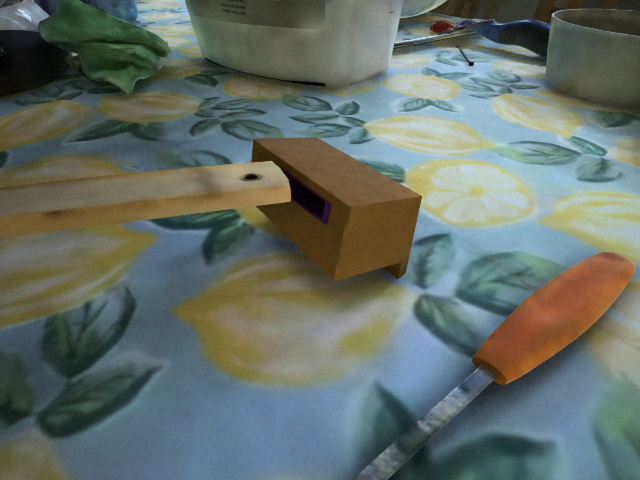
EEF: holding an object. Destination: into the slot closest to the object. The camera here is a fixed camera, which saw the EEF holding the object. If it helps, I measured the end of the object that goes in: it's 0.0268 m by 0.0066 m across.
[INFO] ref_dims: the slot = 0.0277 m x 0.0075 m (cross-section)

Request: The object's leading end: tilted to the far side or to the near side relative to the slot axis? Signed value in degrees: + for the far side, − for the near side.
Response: -16
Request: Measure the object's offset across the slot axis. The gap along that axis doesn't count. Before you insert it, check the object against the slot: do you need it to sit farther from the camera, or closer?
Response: Closer
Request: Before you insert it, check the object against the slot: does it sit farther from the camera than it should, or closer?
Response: Farther
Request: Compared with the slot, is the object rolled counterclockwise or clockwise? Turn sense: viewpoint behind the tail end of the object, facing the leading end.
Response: counterclockwise
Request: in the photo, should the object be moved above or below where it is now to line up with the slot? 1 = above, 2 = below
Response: 2
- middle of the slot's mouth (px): (302, 195)
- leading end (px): (284, 180)
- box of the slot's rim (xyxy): [283, 173, 324, 218]
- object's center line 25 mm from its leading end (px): (216, 187)
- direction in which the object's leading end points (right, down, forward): [0.94, -0.15, 0.32]
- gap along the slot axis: 0.0042 m
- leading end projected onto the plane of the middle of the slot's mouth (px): (294, 179)
